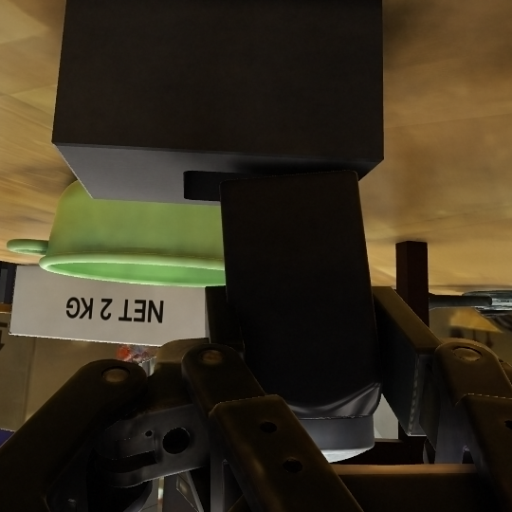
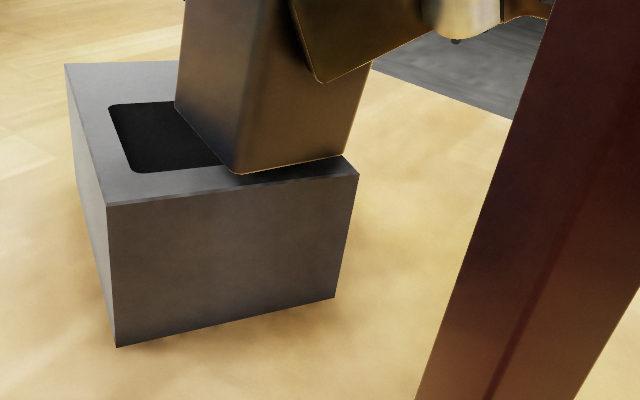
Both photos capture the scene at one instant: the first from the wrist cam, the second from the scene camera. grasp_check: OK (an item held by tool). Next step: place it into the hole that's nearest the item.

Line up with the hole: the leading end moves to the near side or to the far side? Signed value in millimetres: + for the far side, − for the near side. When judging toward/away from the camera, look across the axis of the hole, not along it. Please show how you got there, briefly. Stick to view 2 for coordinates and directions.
View 2: leading end at [259, 129], hole at [191, 130]
View 1: leading end at [288, 193], hole at [246, 189]
Let g be the gap along the axis, d the offset away from view 2's camera, and s the offset to the right in view 2
s ≈ 18.3 mm
In view 2 it looks 1.0 mm out along the axis: 0.89 g + 0.46 d - 0.03 s = 1.0
In view 1 it looks 11.9 mm across the axis (right is positive): -0.91 d + 0.41 s = 11.9
Solving: g = 4.2 mm, d = -4.8 mm
Final answer: 4.8
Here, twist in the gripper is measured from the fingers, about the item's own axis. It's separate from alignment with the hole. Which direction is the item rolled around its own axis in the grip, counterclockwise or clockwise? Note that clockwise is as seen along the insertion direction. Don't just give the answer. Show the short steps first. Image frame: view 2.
Across its leading end, its midline runs from [199, 138] to [311, 122]
Square in the fingers, that would run from [194, 131] to [317, 128]
So it's rolled about 11° counterclockwise
Final answer: Counterclockwise
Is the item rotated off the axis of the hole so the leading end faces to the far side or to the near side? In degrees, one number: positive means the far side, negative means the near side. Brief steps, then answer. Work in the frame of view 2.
Leading end at [259, 129]
30 mm back along its center line: [280, 23]
If it were straight, that would be at [269, 19]
The difference has a component of 2.1 px to the near side
At about 1.26 px/mm, that's 2.1 / 1.26 = 1.7 mm
Its back end leans asin(1.7 / 30) = 3° that way, so its leading end points to the far side
Final answer: 3
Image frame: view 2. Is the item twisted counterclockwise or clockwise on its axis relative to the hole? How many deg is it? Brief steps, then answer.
Across its leading end, its midline runs from [199, 138] to [311, 122]
Matched to the hole, that would run from [195, 131] to [316, 128]
So it's rolled about 11° counterclockwise
Final answer: Counterclockwise, 11°
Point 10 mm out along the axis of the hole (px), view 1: [245, 221]
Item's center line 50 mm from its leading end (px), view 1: [301, 375]
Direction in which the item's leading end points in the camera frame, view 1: [-0.02, -0.97, 0.26]
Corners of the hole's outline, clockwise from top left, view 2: [106, 104], [235, 97], [282, 158], [132, 174]
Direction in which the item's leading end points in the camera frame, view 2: [-0.23, 0.79, 0.57]
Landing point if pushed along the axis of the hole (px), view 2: [257, 143]
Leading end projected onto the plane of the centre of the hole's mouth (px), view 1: [288, 178]
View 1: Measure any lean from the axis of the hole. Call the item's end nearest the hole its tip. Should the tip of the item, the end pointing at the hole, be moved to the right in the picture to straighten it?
Yes
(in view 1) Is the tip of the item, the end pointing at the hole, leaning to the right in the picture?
No
